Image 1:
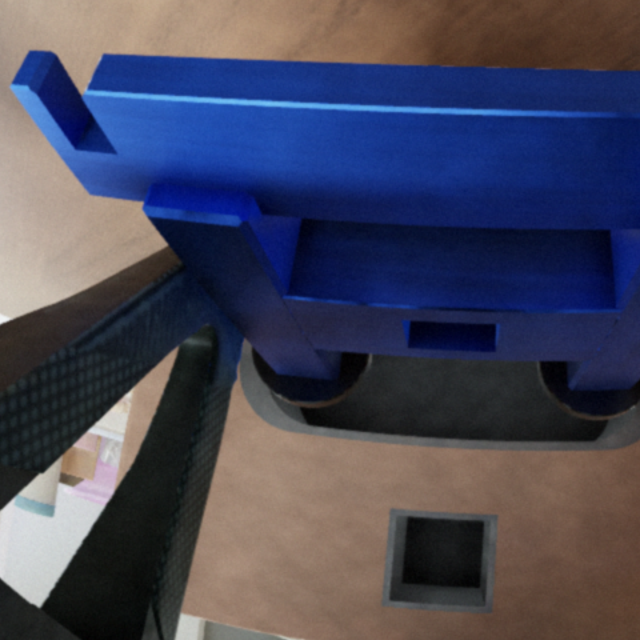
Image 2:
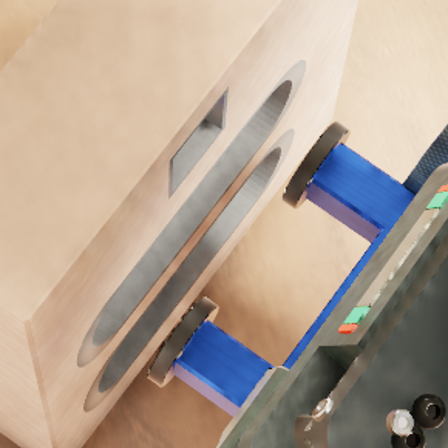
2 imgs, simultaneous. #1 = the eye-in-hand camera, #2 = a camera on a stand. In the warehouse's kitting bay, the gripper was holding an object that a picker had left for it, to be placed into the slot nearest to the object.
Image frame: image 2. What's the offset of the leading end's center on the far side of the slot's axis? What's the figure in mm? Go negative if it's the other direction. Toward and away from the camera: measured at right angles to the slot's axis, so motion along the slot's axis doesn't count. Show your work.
Leading end at [243, 247], slot at [194, 211]
Gap along the axis ≈ 13.7 mm
Pushed straight in, it lands at [193, 213]
Its miss has a component of 0.4 px further from the camera
Scale that way ≈ 0.89 px/mm
Offset = 0.4 / 0.89 = 0.4 mm
=> 0.4

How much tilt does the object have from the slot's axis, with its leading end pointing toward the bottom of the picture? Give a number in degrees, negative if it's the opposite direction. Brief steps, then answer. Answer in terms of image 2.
Leading end at [243, 247]
20 mm back along its center line: [316, 298]
If it were straight, that would be at [316, 296]
The difference has a component of 1.5 px toward the bottom of the picture
At about 4.49 px/mm, that's 1.5 / 4.49 = 0.3 mm
Its rear end leans asin(0.3 / 20) = 1° that way, so its leading end points toward the top of the picture
=> -1

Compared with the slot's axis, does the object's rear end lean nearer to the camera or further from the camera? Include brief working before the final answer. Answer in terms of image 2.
If it were straight, the object would be seen about 80° from end-on
It's seen about 84° from end-on
Its rear end leans 84 - 80 = 4° further from the camera, so its leading end points nearer to the camera
=> Further

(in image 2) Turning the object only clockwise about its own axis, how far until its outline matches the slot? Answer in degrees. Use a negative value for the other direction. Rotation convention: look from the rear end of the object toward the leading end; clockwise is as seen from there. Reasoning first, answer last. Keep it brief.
Across its leading end, its midline runs from [146, 375] to [335, 124]
Matched to the slot, that would run from [146, 374] to [335, 125]
So it's rolled about 1° anticlockwise
=> 1
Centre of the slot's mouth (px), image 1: [453, 378]
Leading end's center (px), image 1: [454, 362]
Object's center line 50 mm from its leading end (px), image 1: [452, 247]
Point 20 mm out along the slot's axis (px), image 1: [452, 358]
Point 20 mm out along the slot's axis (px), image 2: [267, 260]
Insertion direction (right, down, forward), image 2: [-0.81, -0.56, 0.19]
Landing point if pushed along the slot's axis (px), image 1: [454, 376]
